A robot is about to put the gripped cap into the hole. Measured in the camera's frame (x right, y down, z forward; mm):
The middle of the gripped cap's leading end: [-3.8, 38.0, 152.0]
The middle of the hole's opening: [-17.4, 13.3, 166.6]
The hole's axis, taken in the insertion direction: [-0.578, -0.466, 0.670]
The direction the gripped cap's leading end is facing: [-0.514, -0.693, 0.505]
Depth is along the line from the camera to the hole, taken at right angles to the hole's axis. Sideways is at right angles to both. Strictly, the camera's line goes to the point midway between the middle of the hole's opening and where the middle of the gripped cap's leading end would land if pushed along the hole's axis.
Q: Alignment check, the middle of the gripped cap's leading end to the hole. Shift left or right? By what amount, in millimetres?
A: 9.1 mm right
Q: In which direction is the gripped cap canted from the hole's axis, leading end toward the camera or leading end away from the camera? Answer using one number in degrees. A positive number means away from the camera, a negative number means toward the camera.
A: -13
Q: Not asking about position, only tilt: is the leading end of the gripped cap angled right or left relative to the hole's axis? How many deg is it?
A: 10° right
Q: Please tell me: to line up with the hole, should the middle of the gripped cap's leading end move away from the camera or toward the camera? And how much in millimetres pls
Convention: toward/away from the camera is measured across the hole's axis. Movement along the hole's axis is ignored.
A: 8.7 mm toward
